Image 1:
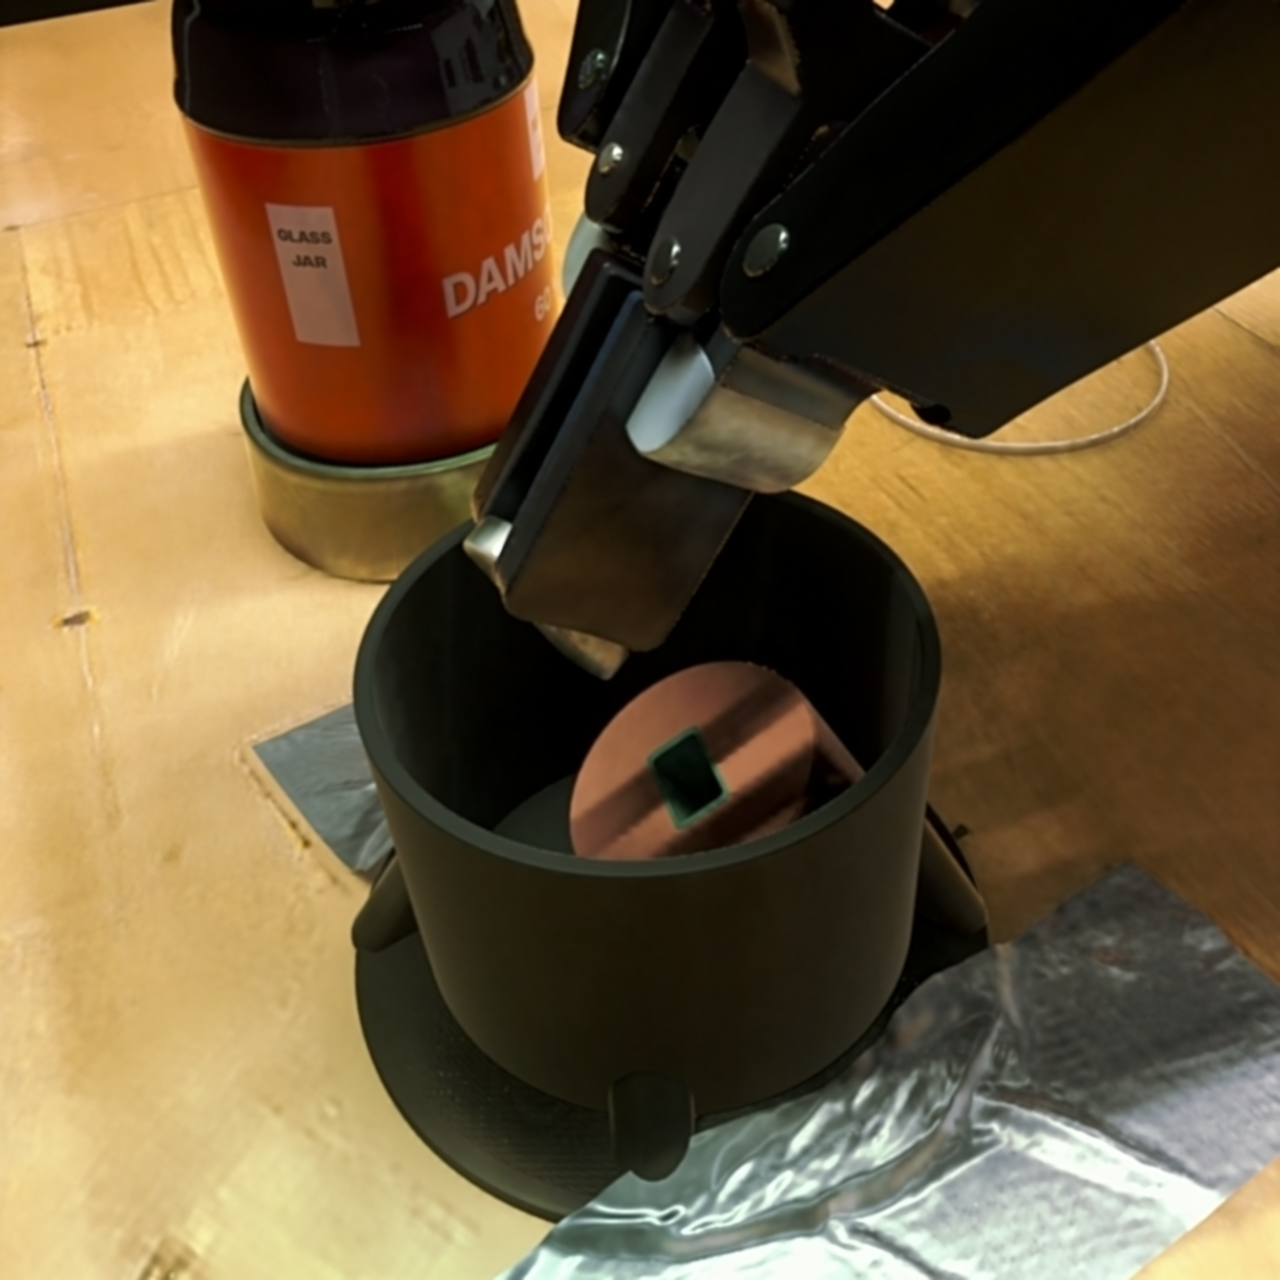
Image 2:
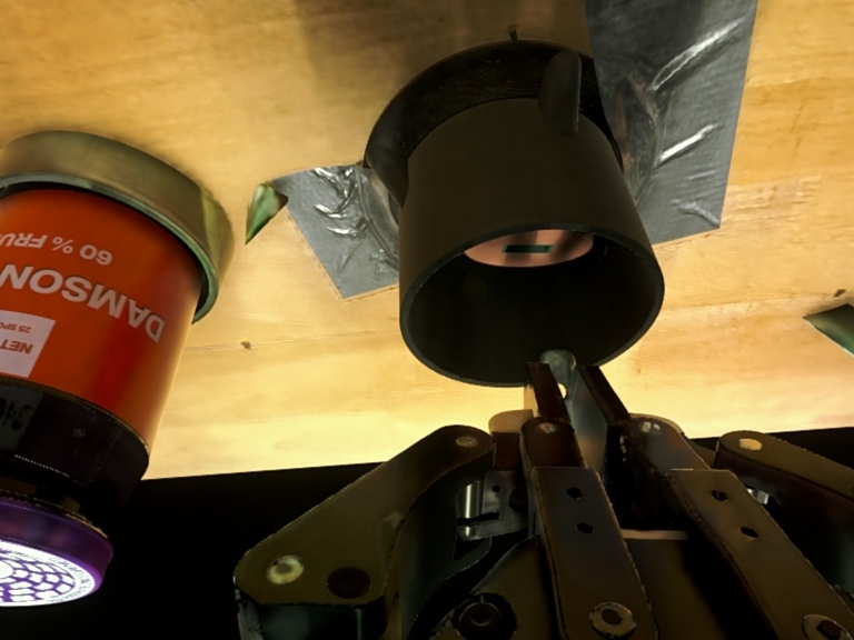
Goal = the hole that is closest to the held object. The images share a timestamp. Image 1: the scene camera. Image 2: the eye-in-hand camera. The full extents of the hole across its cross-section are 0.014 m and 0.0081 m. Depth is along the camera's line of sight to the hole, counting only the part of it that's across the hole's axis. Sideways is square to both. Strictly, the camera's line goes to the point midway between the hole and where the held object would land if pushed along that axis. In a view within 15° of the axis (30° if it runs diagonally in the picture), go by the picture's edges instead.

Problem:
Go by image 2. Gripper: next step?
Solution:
Twist the held object 25° clockwise, as seen from its rear end. Shift the held object 8 mm left and 3 mm away from the camera. Then slide it straight in.
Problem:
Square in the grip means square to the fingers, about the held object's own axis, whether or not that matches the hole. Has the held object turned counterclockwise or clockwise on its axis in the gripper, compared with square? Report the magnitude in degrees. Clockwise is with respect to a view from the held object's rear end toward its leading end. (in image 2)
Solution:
counterclockwise, 24°
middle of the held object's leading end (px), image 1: (604, 660)
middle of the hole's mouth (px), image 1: (686, 776)
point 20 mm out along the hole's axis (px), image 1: (616, 703)
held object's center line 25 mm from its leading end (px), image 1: (491, 537)
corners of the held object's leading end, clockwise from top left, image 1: (595, 636), (637, 657), (614, 686), (572, 664)
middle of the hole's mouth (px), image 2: (527, 249)
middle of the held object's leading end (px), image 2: (556, 350)
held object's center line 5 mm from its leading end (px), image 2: (557, 366)
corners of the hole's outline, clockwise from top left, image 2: (507, 245), (551, 245), (546, 252), (504, 252)
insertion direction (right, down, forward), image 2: [0.01, -0.98, 0.19]
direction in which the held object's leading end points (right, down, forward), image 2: [0.02, -0.98, 0.20]
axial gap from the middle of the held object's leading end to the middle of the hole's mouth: 34 mm
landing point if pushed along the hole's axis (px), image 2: (553, 244)
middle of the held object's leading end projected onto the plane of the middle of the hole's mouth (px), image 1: (729, 794)
